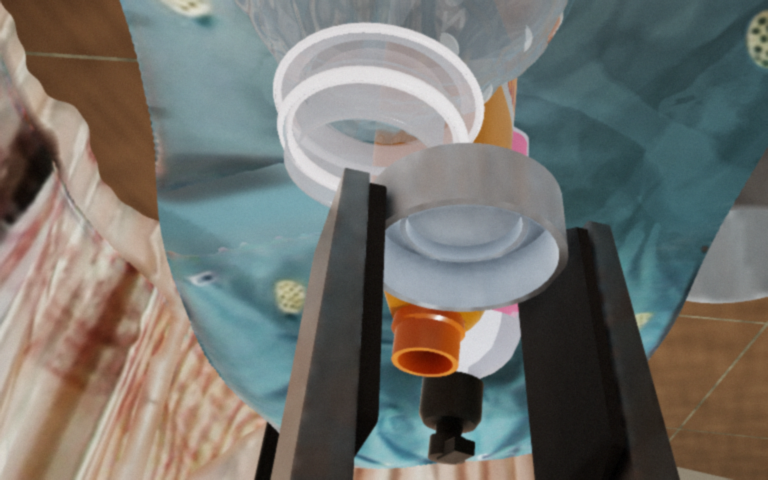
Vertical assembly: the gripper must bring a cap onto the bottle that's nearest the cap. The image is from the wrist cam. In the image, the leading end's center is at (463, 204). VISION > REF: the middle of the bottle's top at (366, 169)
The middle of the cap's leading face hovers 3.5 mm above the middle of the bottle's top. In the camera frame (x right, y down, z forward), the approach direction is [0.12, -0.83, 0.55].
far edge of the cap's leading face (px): (451, 257)
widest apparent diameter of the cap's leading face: 195 px
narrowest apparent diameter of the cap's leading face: 118 px
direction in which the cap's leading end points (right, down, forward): [0.05, -0.82, 0.57]
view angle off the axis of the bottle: 52 deg
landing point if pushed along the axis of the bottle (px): (464, 188)
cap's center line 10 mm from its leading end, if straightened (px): (459, 251)
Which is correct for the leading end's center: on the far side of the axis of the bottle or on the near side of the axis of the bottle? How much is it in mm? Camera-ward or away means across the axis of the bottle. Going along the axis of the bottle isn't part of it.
far side, 1.9 mm
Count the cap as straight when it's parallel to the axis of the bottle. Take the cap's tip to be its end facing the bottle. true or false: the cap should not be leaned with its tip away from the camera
true
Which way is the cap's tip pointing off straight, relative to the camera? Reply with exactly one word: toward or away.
away
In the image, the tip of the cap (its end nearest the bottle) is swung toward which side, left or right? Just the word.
left
